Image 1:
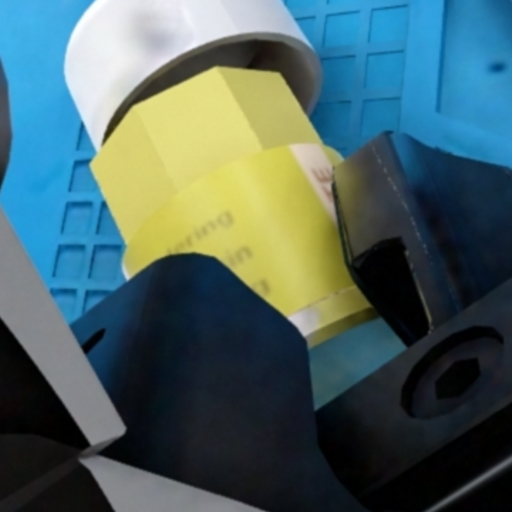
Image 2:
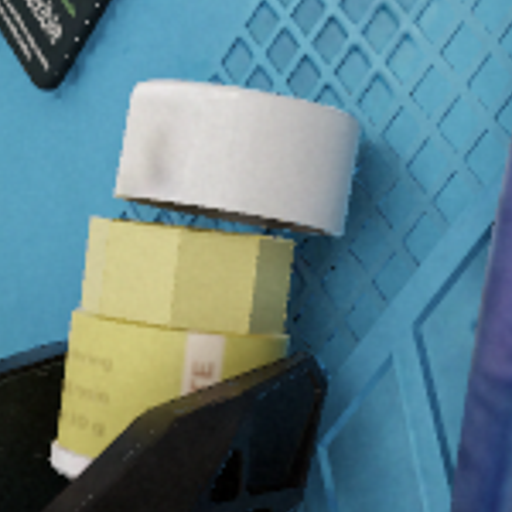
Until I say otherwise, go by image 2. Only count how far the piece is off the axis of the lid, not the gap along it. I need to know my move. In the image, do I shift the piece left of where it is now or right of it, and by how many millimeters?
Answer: Right of it, 5 mm
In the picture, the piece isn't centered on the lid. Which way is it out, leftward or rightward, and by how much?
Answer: Leftward, 5 mm
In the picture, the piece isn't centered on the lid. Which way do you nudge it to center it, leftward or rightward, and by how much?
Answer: Rightward, 5 mm
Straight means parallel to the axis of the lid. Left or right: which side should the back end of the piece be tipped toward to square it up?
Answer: Left
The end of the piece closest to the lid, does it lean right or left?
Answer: It leans left.
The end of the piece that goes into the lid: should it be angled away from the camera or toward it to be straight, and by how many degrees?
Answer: Away from the camera, 4°
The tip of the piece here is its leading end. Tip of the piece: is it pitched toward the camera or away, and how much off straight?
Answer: Toward, 4°
